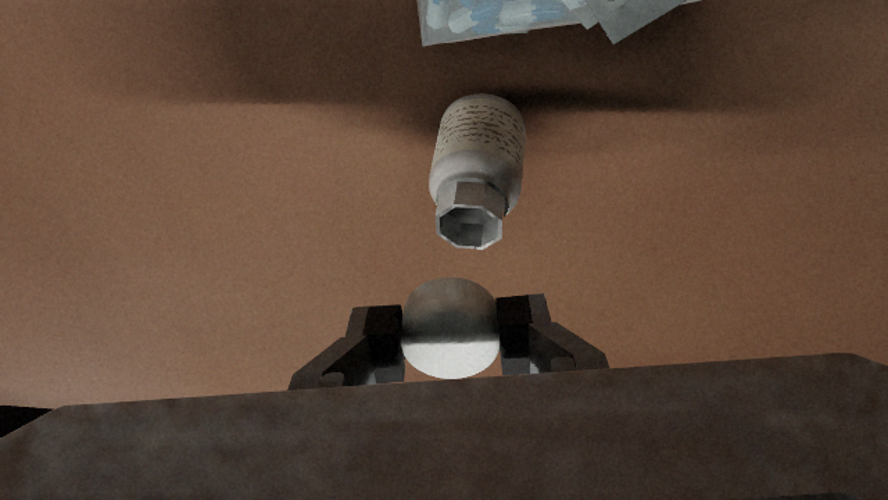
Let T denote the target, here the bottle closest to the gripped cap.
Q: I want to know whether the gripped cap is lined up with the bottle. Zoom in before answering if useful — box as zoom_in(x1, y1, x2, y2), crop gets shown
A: zoom_in(340, 120, 600, 380)
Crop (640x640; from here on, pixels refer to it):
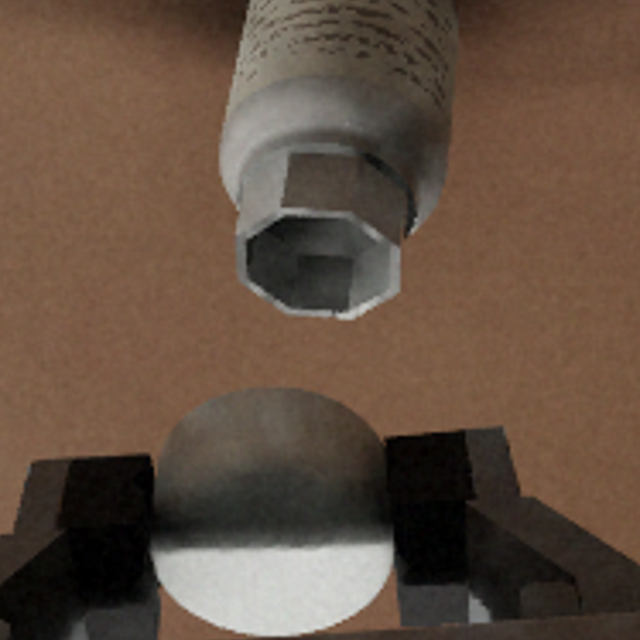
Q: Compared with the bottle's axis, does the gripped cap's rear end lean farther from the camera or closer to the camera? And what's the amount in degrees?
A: 16 degrees closer
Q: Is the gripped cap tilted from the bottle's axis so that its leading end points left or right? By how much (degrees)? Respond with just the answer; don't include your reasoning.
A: 5 degrees left
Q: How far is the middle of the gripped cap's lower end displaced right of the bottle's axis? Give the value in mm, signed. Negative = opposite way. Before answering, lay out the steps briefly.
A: Leading end at [274, 475], bottle at [317, 265]
Gap along the axis ≈ 33.1 mm
Pushed straight on, it lands at [304, 278]
Its miss has a component of 11.3 px left
Scale that way ≈ 7.22 px/mm
Offset = 11.3 / 7.22 = 1.6 mm
Final answer: -1.6
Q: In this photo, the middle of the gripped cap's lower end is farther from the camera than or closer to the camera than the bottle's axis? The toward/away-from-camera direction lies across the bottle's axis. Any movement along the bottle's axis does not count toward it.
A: farther
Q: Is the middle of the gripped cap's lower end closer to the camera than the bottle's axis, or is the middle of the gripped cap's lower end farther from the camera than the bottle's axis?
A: farther
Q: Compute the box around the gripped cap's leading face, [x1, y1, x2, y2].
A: [157, 384, 391, 559]
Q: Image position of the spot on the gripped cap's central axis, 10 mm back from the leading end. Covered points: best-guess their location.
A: [272, 530]
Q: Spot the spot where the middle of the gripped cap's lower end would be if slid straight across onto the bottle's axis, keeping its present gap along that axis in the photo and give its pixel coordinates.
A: [288, 464]
